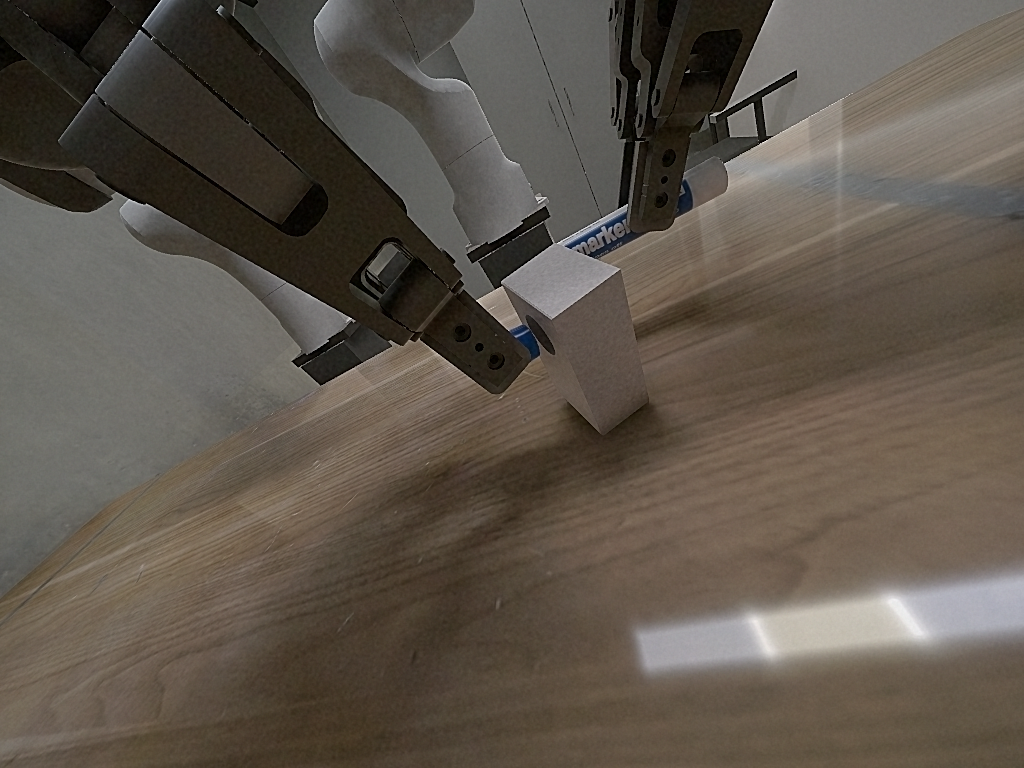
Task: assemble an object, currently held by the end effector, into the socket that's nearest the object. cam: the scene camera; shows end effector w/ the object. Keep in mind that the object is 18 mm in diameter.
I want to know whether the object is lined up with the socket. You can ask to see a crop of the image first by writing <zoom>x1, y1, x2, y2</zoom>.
<zoom>490, 280, 590, 380</zoom>
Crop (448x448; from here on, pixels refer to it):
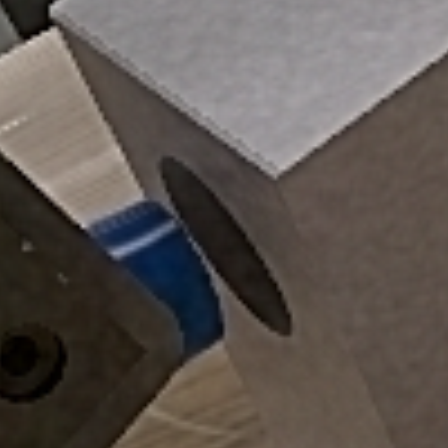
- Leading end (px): (184, 269)
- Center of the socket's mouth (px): (224, 247)
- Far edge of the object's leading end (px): (168, 280)
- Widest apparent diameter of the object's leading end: 163 px
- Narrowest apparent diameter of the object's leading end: 41 px
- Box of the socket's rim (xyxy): [158, 154, 293, 336]
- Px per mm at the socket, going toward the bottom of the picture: 11.0
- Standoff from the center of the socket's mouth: 3.2 mm
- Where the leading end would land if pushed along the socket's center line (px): (211, 249)
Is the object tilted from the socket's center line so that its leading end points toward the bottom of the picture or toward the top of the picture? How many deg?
Down, 7 degrees
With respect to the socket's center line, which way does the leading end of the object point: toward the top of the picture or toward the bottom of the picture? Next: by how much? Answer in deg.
Down, 7 degrees
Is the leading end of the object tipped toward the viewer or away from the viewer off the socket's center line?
Away
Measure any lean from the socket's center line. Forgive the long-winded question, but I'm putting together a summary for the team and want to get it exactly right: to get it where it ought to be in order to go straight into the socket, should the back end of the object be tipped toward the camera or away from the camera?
Away
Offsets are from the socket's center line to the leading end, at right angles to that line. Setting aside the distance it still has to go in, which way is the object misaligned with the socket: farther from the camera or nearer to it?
Farther
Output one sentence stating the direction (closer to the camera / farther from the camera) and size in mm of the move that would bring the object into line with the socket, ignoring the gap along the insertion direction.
Move it 5.4 mm closer to the camera.
